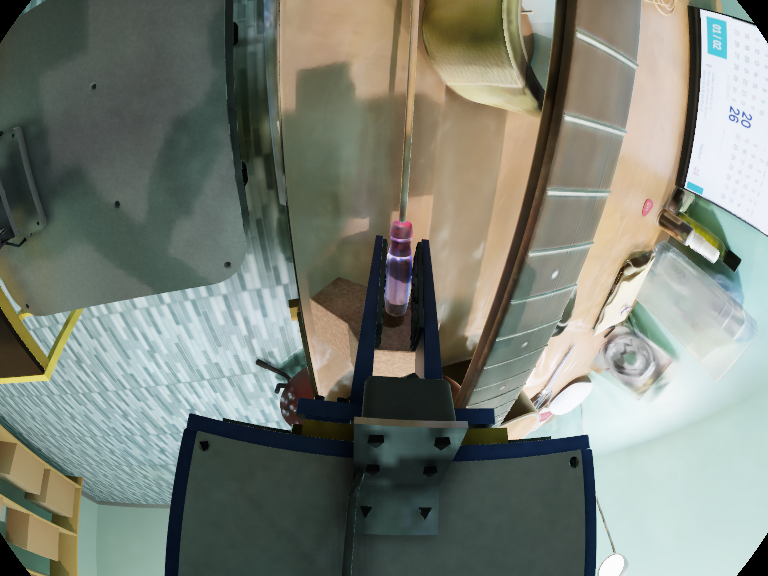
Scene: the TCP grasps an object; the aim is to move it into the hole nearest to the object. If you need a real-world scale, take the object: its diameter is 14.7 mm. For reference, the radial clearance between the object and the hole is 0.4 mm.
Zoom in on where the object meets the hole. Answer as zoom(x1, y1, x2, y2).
zoom(330, 240, 450, 360)
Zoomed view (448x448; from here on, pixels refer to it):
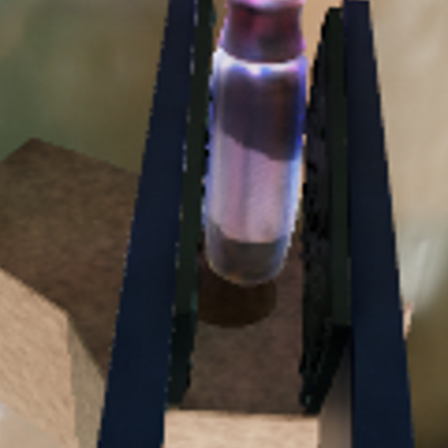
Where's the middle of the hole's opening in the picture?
[230, 293]
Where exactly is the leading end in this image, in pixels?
[245, 267]
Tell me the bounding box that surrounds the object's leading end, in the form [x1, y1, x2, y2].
[207, 246, 283, 289]
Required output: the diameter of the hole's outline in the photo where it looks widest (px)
96 px
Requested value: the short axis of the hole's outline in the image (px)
66 px
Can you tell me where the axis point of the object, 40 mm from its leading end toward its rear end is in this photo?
[262, 42]
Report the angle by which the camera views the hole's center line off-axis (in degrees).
46°
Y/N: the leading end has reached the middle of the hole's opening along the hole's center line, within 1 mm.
Yes
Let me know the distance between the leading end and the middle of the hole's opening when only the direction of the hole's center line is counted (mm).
0.7 mm
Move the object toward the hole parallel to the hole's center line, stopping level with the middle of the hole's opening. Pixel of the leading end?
[245, 270]
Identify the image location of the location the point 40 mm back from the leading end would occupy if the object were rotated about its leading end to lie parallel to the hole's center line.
[257, 59]
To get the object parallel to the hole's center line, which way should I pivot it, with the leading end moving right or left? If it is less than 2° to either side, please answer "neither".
neither
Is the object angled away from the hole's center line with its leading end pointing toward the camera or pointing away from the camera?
Toward
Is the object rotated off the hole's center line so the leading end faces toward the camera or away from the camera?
Toward
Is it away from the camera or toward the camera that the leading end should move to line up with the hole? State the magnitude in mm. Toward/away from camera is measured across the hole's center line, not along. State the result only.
Toward, 5.6 mm
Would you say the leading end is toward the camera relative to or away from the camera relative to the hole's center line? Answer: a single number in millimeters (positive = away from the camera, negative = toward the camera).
5.6
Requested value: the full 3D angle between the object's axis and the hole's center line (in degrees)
8°
